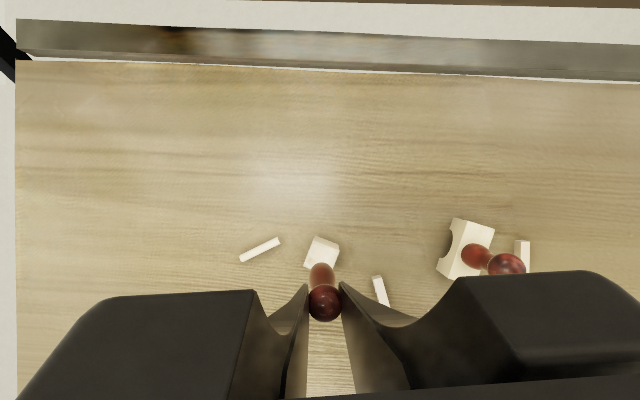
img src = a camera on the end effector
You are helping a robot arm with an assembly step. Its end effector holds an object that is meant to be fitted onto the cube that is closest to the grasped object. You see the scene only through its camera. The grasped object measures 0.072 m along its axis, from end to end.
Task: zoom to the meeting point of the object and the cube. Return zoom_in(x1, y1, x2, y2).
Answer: zoom_in(250, 190, 410, 350)
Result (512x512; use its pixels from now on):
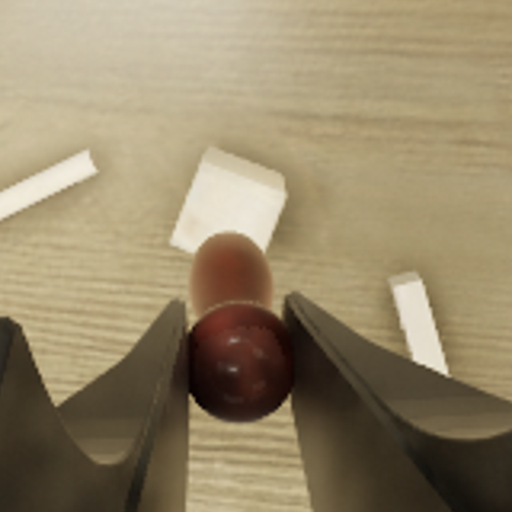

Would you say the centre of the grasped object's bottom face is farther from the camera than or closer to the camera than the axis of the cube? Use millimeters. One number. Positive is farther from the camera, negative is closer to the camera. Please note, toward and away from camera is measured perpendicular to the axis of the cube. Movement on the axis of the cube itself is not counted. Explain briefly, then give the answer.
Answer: Leading end at (228, 267), cube at (228, 220)
Gap along the axis ≈ 61.9 mm
Pushed straight on, it lands at (233, 200)
Its miss has a component of 20.7 px closer to the camera
Scale that way ≈ 3.11 px/mm
Offset = 20.7 / 3.11 = 6.7 mm
=> -6.7

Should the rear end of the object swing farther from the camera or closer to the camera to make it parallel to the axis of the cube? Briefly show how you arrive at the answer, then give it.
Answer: Leading end at (228, 267)
50 mm back along its center line: (238, 336)
If it were straight, that would be at (223, 364)
The difference has a component of 27.8 px closer to the camera
At about 5.5 px/mm, that's 27.8 / 5.5 = 5.1 mm
Its rear end leans asin(5.1 / 50) = 6° that way, so its leading end points farther from the camera
=> Farther

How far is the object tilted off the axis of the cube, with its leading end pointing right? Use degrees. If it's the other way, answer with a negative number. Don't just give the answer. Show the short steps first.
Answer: Leading end at (228, 267)
50 mm back along its center line: (238, 336)
If it were straight, that would be at (223, 364)
The difference has a component of 13.6 px right
At about 5.63 px/mm, that's 13.6 / 5.63 = 2.4 mm
Its rear end leans asin(2.4 / 50) = 3° that way, so its leading end points left
=> -3

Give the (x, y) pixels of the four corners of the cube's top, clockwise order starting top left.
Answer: (202, 161), (288, 195), (254, 279), (169, 246)

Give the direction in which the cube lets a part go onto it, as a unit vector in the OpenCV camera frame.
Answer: [0.03, -0.05, 1.00]

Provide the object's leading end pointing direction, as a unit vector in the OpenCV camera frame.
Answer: [-0.03, 0.05, 1.00]

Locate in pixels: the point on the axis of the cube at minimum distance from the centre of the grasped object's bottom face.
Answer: (222, 294)
